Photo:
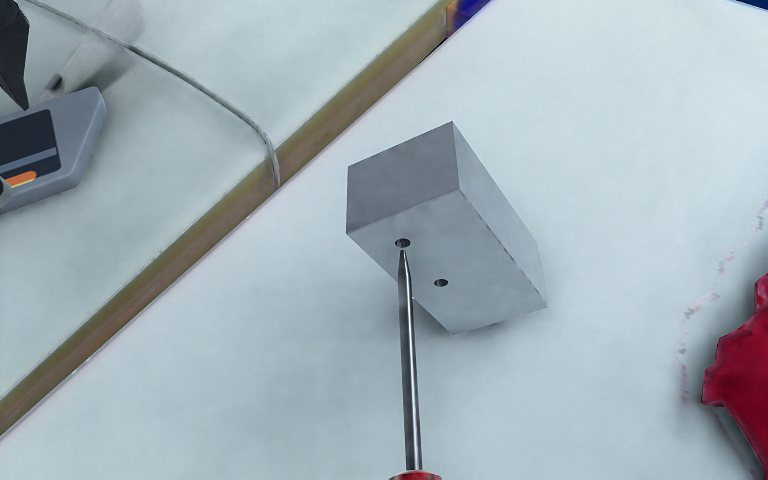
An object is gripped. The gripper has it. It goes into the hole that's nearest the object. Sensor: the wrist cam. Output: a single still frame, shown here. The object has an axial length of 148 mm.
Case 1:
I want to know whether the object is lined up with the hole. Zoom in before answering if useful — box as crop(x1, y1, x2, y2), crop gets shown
crop(360, 220, 470, 330)
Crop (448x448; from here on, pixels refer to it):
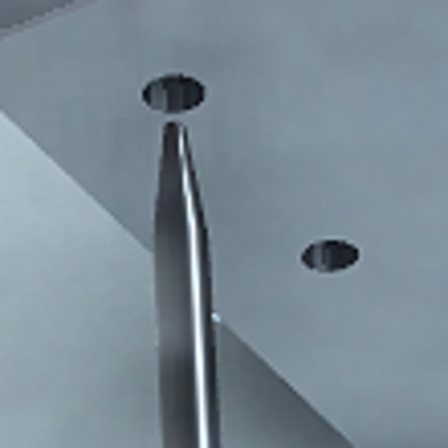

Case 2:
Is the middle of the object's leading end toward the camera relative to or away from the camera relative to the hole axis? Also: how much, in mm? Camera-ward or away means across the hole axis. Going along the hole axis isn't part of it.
1 mm away

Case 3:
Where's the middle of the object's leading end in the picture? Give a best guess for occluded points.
(174, 127)

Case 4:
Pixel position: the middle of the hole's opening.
(174, 93)

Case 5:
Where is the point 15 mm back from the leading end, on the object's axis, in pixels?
(182, 281)

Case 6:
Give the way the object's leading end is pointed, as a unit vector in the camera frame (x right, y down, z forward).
[-0.03, -0.83, 0.56]

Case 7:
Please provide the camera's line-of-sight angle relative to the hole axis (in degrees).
53

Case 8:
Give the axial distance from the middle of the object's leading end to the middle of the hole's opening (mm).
3
